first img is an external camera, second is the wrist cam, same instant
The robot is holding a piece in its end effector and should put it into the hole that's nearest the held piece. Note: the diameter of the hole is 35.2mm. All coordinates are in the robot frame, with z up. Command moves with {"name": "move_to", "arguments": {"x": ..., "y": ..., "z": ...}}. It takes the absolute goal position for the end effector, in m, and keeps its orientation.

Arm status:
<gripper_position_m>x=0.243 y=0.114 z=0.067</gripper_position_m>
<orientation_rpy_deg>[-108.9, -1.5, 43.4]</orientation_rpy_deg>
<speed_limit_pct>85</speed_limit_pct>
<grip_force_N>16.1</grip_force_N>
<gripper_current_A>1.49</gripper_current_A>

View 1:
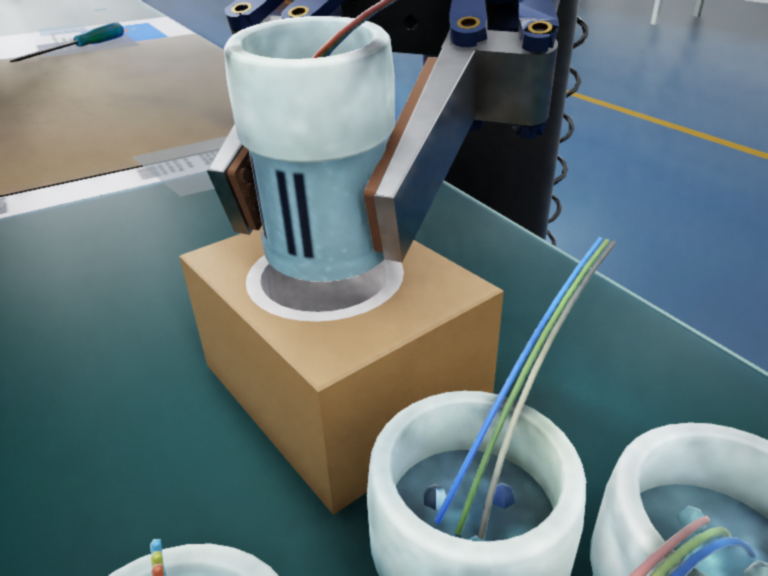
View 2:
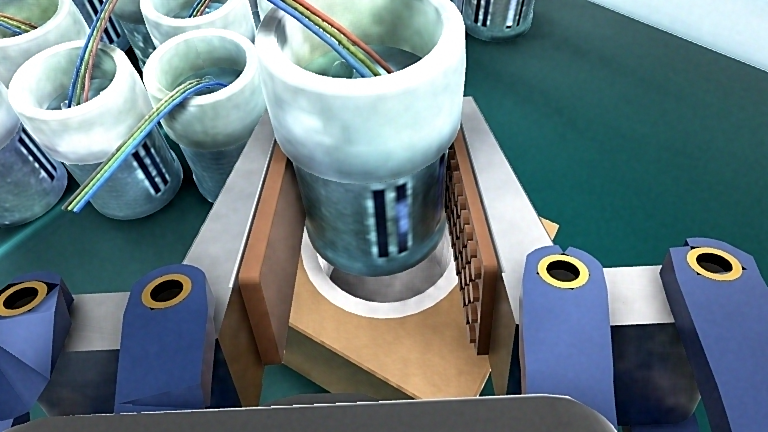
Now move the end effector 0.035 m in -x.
{"name": "move_to", "arguments": {"x": 0.208, "y": 0.114, "z": 0.067}}
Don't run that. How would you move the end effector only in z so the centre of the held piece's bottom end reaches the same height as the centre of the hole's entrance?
{"name": "move_to", "arguments": {"x": 0.243, "y": 0.114, "z": 0.057}}
